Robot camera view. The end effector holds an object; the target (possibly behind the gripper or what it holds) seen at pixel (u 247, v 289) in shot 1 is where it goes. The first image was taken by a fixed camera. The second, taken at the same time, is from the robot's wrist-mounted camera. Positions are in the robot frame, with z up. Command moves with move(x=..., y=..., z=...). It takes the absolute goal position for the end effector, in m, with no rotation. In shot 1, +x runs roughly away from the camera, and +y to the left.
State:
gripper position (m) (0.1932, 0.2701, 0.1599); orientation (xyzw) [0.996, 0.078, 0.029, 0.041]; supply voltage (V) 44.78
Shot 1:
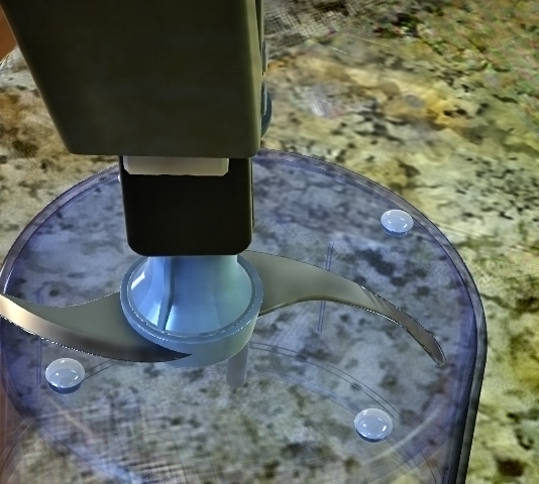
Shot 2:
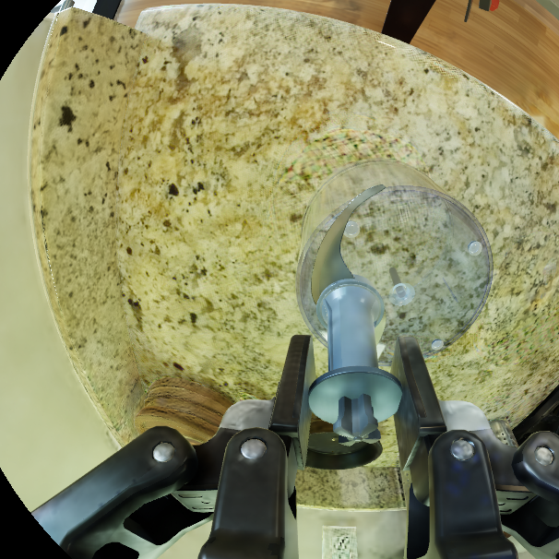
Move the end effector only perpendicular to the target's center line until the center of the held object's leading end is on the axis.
move(x=0.2252, y=0.2633, z=0.1599)
